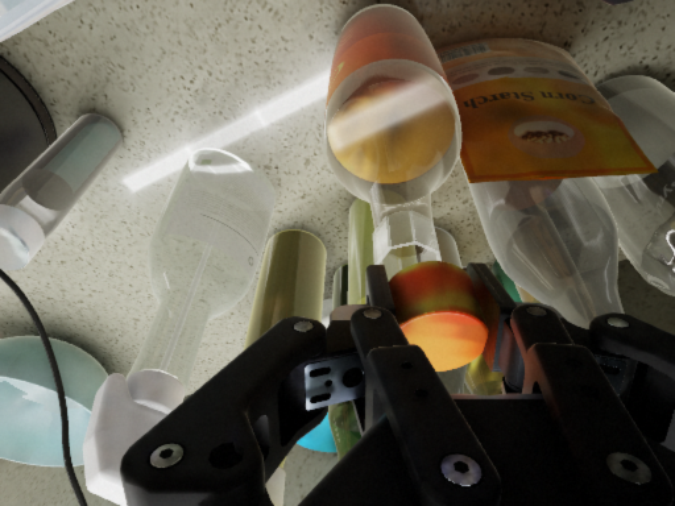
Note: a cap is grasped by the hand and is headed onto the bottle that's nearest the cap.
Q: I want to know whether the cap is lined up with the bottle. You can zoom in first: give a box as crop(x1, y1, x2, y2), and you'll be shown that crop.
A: crop(310, 210, 490, 390)
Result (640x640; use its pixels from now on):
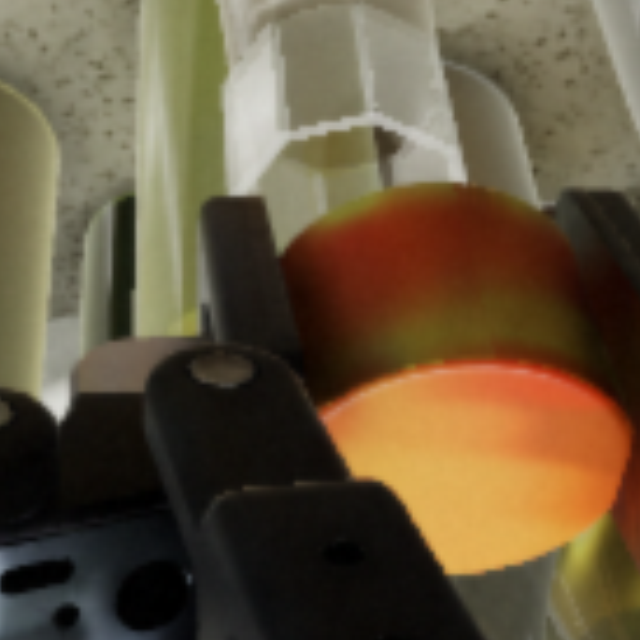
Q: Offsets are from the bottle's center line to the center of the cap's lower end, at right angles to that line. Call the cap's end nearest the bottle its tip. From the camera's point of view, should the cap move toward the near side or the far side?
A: Toward the near side.
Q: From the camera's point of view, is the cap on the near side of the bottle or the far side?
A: The far side.
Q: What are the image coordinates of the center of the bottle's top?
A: (351, 207)
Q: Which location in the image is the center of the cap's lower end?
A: (419, 291)
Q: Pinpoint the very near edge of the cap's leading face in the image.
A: (404, 178)
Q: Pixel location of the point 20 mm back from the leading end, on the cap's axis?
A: (451, 454)
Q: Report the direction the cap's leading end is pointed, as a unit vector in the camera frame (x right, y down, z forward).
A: [0.00, -0.66, 0.75]
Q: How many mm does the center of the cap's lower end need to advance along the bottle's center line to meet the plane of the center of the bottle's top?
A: 11 mm
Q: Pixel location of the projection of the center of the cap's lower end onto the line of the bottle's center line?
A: (361, 285)
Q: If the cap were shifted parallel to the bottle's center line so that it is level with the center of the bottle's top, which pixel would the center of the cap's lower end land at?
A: (406, 212)
